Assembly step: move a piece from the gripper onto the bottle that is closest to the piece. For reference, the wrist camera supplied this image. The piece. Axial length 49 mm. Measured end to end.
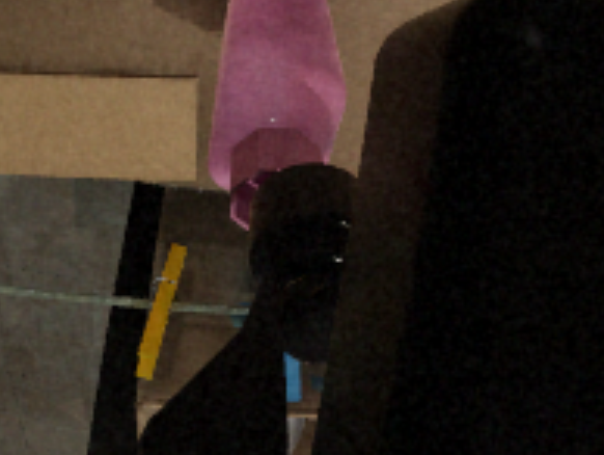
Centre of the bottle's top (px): (277, 205)
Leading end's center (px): (310, 213)
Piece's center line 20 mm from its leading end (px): (315, 258)
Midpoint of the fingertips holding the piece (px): (320, 300)
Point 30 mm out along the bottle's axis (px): (279, 284)
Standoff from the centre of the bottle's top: 4.2 mm
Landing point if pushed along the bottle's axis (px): (309, 203)
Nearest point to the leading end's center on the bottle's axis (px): (277, 215)
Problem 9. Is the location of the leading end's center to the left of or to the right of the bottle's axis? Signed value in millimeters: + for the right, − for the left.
9.5
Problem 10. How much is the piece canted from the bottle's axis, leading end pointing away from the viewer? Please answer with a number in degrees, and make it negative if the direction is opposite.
7
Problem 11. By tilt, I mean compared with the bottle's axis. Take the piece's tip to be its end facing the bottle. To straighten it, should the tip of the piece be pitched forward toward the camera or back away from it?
The tip should be pitched forward toward the camera.
